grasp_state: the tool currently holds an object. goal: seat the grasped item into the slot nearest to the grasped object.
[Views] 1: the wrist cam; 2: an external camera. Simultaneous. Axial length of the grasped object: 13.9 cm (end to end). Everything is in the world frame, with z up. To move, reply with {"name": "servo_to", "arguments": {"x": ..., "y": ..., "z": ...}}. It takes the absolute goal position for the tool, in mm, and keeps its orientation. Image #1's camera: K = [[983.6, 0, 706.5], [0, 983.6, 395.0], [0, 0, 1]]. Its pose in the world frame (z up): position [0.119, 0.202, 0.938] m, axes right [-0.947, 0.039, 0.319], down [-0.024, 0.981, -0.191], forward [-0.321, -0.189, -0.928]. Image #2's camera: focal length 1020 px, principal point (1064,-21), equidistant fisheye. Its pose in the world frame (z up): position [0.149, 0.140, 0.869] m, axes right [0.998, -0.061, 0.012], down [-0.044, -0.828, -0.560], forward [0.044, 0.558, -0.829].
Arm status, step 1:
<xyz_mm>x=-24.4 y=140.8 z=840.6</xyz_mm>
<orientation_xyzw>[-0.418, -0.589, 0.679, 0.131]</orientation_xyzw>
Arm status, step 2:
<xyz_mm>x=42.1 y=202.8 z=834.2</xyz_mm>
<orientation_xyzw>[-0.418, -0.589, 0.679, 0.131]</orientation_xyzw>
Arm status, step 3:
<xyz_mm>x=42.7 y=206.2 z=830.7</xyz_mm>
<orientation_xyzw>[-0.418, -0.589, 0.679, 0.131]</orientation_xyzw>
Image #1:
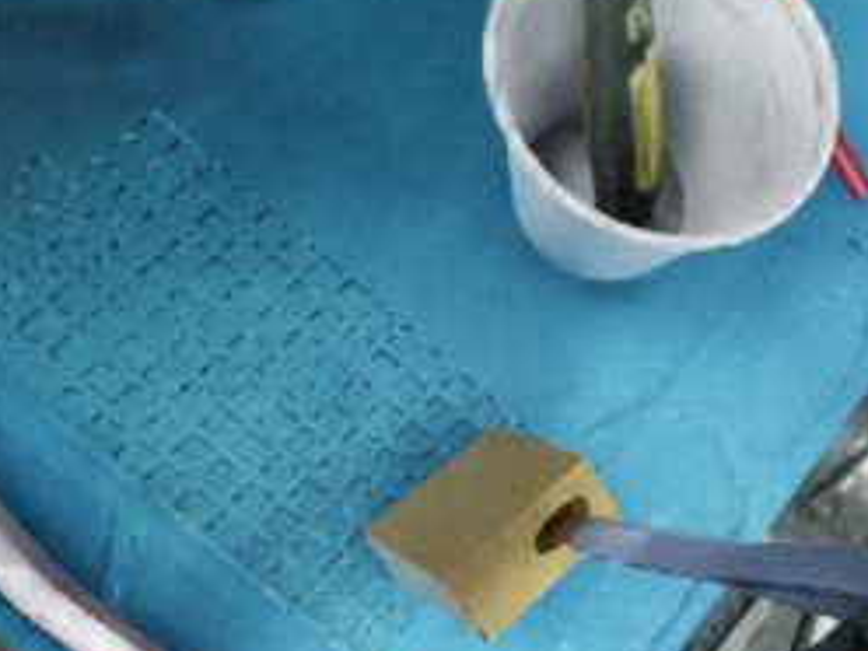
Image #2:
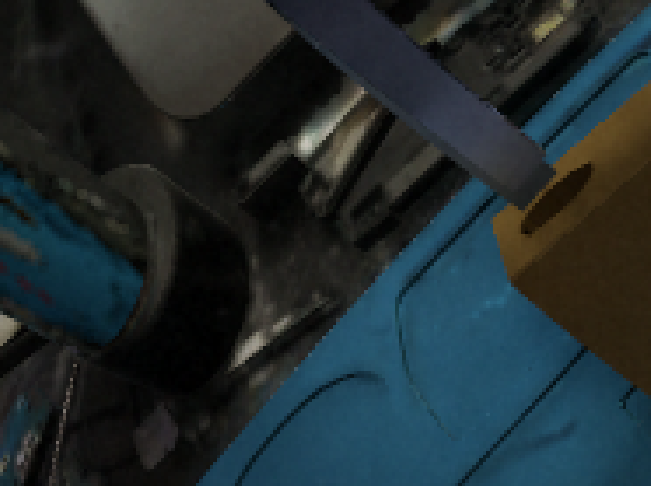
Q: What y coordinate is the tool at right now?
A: 206.2 mm

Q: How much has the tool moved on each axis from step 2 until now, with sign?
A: x=0.6 y=3.4 z=-3.5
